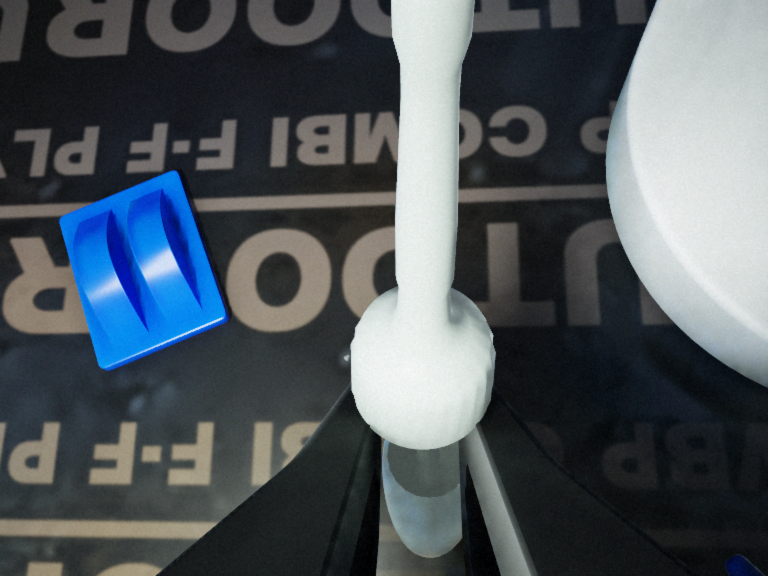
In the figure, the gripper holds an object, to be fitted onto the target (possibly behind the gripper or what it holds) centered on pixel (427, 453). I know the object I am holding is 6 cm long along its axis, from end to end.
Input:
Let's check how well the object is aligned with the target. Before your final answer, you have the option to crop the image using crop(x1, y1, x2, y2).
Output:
crop(300, 220, 600, 520)
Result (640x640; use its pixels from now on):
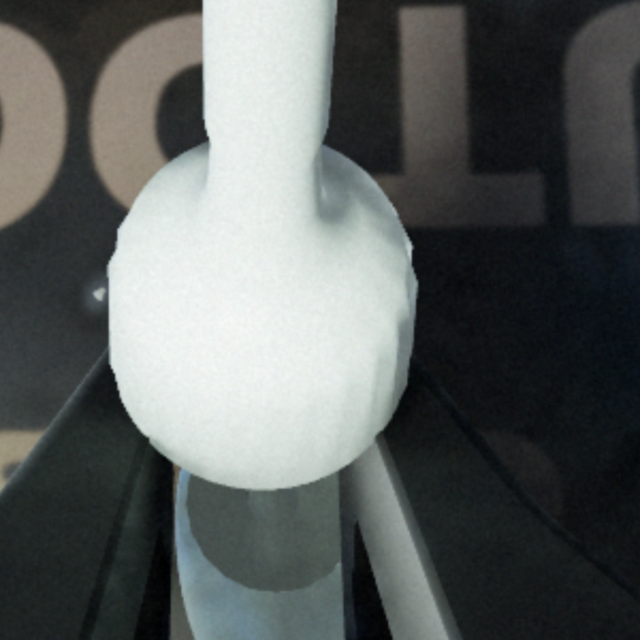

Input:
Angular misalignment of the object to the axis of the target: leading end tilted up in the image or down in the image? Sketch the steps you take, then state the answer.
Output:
Leading end at [259, 348]
30 mm back along its center line: [267, 65]
If it were straight, that would be at [218, 240]
The difference has a component of 181.1 px up in the image
At about 22.18 px/mm, that's 181.1 / 22.18 = 8.2 mm
Its top leans asin(8.2 / 30) = 16° that way, so its leading end points down in the image
Answer: down

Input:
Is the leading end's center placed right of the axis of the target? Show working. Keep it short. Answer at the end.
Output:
Leading end at [259, 348], target at [272, 499]
Gap along the axis ≈ 26.3 mm
Pushed straight on, it lands at [279, 400]
Its miss has a component of 8.6 px right
Scale that way ≈ 13.09 px/mm
Offset = 8.6 / 13.09 = 0.7 mm
Answer: yes

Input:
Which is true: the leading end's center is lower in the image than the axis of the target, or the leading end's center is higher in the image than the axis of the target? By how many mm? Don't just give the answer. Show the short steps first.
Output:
Leading end at [259, 348], target at [272, 499]
Gap along the axis ≈ 26.3 mm
Pushed straight on, it lands at [279, 400]
Its miss has a component of 98.5 px up in the image
Scale that way ≈ 13.28 px/mm
Offset = 98.5 / 13.28 = 7.4 mm
Answer: higher, 7.4 mm

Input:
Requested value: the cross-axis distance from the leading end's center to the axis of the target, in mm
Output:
7.4 mm
